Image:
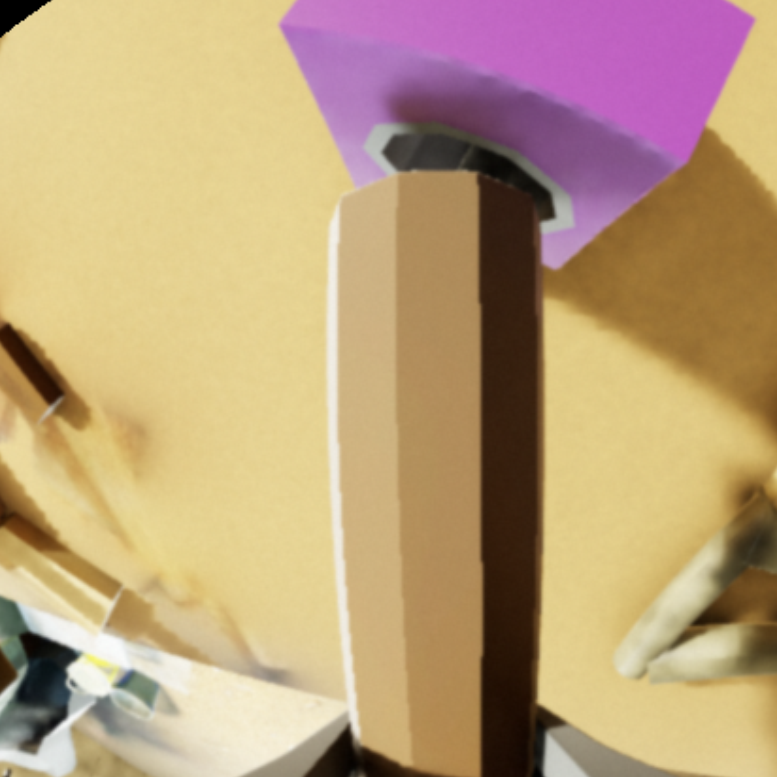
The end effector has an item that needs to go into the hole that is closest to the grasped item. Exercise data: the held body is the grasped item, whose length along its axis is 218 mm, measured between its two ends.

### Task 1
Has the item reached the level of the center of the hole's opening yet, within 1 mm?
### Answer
No

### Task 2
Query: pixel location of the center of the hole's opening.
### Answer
(468, 181)

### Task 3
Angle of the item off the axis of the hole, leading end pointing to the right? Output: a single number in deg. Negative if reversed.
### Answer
-22

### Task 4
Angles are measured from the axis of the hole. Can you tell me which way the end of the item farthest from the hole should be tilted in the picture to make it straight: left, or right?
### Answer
Left

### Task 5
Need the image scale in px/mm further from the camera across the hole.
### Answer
1.7

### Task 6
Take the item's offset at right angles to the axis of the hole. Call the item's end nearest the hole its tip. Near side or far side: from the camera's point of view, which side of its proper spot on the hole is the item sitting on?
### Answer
Near side

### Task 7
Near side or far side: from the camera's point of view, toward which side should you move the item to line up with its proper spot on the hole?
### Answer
Far side

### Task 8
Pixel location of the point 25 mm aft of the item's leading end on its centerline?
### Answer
(436, 348)

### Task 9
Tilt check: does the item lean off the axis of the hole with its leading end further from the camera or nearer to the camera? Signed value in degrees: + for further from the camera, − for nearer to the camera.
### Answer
12

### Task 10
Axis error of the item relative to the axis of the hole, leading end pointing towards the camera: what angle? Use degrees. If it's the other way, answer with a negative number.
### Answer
-12

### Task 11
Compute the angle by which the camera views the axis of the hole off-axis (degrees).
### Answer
68°

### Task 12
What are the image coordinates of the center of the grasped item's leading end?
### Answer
(435, 216)

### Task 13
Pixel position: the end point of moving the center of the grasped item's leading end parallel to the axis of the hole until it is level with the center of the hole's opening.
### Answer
(469, 152)

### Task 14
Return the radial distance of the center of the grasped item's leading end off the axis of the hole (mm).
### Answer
14.1 mm

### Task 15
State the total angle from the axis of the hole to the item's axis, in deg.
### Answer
25°
